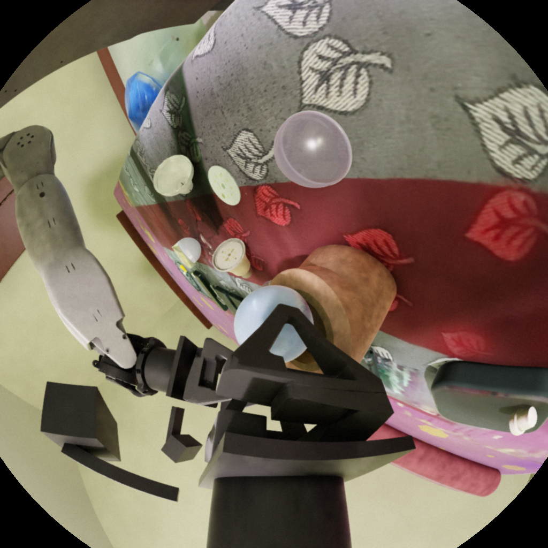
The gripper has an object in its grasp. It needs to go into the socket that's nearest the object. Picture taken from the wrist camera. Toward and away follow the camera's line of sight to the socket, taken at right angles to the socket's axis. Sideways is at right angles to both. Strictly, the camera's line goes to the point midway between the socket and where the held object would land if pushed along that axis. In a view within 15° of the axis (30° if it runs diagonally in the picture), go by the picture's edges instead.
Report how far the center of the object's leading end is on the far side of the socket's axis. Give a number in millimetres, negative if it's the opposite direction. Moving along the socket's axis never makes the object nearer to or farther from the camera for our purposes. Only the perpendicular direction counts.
-8.6
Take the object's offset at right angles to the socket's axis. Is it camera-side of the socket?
Yes.
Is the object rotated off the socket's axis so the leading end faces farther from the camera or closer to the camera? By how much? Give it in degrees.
Farther, 6°
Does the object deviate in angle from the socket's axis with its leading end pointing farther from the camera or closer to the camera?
Farther
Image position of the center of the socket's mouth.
x=298, y=331
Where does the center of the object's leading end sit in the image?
x=285, y=321
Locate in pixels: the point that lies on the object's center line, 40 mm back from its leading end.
x=244, y=333
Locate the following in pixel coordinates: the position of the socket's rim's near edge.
x=323, y=323
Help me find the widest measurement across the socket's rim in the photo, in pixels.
70 px
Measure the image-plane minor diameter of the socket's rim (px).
46 px
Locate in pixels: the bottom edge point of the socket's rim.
x=310, y=364
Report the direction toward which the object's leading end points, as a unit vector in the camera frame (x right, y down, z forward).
[0.73, -0.08, 0.68]
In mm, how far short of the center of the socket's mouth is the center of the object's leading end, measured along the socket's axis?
16.2 mm
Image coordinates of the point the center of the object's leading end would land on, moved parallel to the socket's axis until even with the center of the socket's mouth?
x=300, y=316
